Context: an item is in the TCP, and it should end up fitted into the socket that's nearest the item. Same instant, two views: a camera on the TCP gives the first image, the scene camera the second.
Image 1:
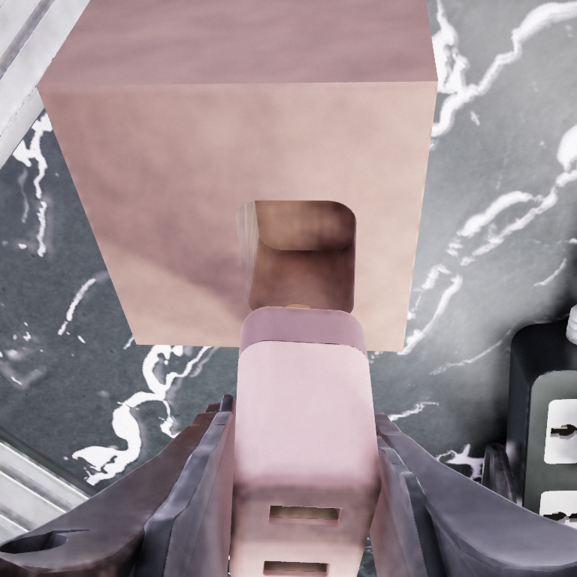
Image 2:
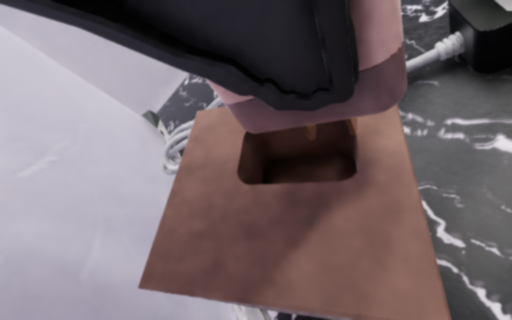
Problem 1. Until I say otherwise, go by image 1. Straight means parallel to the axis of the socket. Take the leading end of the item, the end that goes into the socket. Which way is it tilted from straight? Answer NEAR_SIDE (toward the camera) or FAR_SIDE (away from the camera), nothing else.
FAR_SIDE
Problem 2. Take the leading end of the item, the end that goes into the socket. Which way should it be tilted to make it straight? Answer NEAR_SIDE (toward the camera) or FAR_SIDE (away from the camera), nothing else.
NEAR_SIDE
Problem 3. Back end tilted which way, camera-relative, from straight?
Toward the camera.
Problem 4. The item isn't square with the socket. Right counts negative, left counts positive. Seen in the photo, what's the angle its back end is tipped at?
-4°
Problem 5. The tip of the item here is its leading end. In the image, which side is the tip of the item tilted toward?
Left
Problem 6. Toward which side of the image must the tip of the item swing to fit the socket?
Right
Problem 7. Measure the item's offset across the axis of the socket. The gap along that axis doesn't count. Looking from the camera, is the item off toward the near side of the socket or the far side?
Far side
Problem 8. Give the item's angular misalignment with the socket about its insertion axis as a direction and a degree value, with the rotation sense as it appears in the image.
clockwise 7 deg
